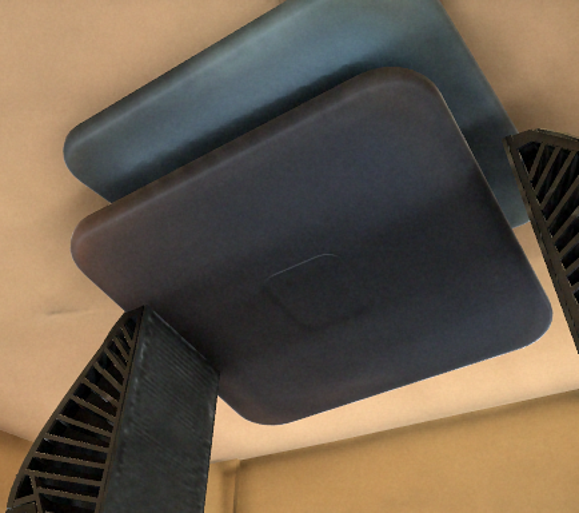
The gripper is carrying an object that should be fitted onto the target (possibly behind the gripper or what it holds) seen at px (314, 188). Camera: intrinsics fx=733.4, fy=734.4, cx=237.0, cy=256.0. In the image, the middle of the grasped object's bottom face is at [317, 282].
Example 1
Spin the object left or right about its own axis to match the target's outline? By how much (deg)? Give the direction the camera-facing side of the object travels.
Left, 3°

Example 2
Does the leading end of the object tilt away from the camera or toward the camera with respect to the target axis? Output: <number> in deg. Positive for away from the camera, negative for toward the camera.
12

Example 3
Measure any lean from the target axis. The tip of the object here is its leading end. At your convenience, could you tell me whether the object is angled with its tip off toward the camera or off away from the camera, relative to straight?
Away

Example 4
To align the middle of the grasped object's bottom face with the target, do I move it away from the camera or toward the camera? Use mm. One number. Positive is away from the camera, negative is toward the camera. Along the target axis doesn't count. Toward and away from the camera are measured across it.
-11.9

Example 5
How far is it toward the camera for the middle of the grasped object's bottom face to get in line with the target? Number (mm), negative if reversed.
11.9

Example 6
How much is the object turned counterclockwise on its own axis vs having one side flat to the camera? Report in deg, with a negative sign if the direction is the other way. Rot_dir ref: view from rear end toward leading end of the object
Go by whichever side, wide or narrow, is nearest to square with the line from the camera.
27

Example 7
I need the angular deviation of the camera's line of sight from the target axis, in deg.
51°

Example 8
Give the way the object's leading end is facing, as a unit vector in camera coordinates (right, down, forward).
[0.04, -0.69, 0.72]

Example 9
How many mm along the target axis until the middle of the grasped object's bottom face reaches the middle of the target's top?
14.3 mm

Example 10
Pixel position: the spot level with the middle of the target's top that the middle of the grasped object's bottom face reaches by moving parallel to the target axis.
[313, 224]
